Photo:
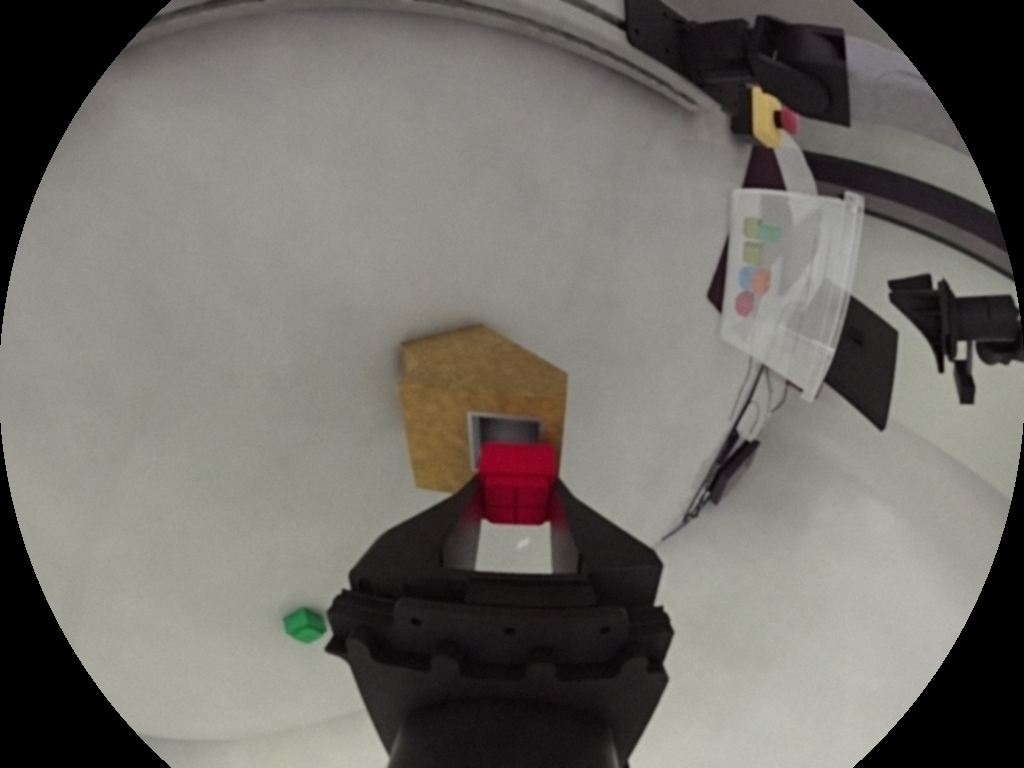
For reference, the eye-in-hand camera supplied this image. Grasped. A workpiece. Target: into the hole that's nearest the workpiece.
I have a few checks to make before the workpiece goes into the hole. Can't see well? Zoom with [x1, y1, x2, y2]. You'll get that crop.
[410, 330, 610, 530]
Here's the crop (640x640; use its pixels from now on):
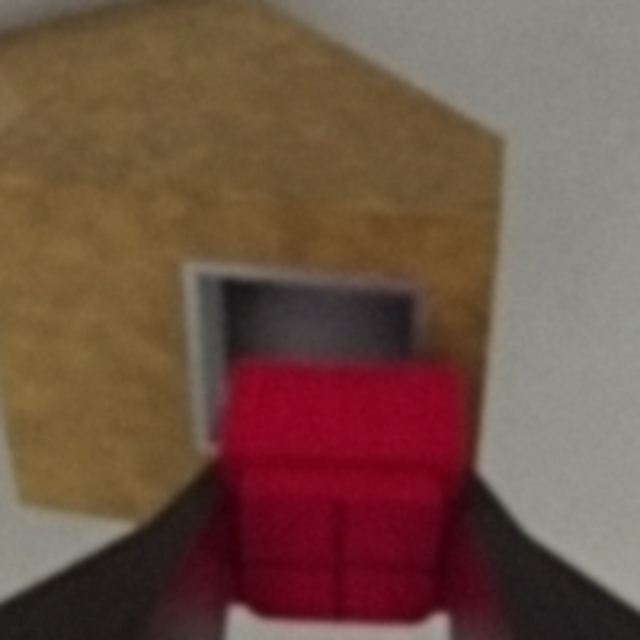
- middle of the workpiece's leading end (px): (346, 446)
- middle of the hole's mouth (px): (304, 373)
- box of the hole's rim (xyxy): [195, 272, 414, 465]
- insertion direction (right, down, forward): [0.16, -0.42, 0.89]
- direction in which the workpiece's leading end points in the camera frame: [0.06, -0.48, 0.88]
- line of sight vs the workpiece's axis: 42 degrees
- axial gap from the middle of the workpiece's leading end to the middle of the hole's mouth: 9.5 mm
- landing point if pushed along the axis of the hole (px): (355, 409)
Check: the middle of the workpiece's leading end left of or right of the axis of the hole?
right
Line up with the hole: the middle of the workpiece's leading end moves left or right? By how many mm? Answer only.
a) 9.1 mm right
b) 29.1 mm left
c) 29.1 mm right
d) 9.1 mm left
d
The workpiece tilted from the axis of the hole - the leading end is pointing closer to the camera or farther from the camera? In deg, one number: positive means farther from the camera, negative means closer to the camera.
-2
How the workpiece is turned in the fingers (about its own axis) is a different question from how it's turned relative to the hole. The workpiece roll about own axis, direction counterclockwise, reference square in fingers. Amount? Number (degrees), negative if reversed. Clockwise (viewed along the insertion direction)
0
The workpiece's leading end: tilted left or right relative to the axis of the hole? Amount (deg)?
6 degrees left
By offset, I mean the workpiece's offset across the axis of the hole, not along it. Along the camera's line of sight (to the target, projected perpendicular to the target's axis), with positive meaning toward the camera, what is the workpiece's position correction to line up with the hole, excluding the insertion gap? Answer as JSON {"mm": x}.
{"mm": 4.1}
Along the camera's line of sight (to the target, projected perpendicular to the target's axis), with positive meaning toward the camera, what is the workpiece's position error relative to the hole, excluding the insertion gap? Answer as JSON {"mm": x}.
{"mm": -4.1}
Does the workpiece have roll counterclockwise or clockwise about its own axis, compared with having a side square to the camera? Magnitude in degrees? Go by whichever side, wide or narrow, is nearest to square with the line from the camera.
2 degrees counterclockwise
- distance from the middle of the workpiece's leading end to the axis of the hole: 10.0 mm
